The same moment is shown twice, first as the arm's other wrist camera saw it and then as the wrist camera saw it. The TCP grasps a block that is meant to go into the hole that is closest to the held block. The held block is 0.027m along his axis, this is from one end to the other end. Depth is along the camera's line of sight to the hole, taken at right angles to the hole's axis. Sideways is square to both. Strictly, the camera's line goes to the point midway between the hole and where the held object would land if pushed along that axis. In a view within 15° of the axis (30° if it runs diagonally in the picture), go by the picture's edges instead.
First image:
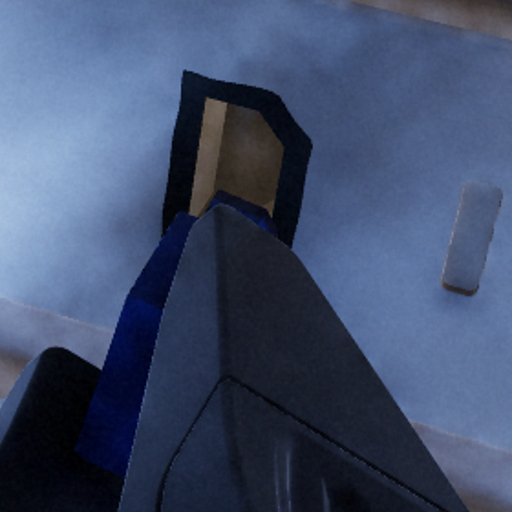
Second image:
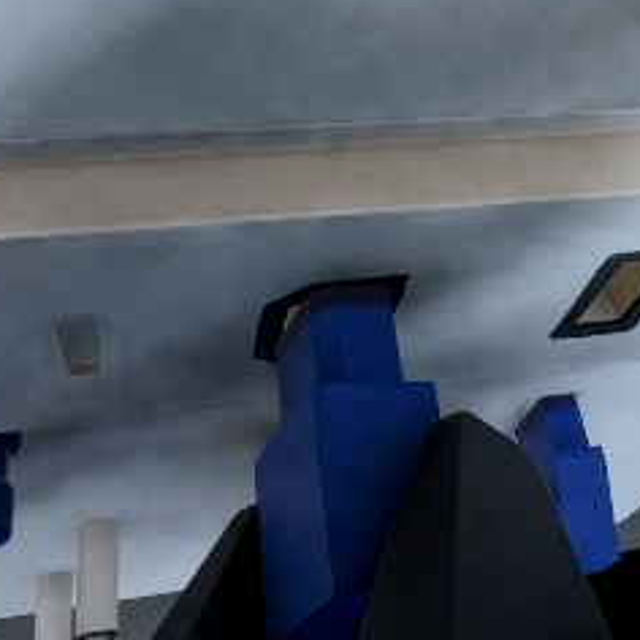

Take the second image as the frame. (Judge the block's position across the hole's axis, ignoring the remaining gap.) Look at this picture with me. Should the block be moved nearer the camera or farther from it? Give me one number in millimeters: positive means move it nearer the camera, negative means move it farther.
-8.8 mm
